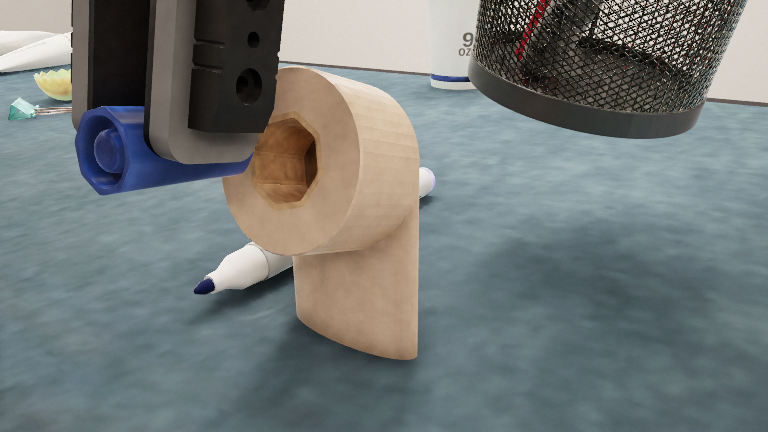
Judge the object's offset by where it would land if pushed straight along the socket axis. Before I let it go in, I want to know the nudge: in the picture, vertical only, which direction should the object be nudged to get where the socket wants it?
Down

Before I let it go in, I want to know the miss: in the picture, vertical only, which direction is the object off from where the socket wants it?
Up

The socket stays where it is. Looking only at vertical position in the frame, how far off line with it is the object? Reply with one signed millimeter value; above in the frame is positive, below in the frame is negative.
+3.0 mm

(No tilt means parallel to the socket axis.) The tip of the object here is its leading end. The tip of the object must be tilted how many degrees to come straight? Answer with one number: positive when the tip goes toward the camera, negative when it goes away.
+3°

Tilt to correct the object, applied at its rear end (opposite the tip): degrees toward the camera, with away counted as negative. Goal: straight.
-3°

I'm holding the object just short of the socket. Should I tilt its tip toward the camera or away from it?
Toward the camera.

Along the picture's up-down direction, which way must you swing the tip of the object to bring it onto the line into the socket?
Downward

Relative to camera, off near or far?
Far

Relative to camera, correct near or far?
Near

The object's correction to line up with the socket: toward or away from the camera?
Toward
